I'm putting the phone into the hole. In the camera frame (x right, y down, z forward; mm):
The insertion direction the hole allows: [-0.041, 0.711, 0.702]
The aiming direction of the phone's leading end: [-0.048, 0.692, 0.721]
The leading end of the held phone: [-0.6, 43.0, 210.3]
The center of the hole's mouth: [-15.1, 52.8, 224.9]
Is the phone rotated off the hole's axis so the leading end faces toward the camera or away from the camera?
away
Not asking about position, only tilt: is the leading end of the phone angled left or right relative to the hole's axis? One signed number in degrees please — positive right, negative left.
0
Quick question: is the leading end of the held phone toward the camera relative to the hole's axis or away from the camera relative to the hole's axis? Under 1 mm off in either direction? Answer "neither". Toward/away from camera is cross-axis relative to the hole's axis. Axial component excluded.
toward
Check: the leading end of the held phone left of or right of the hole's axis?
right
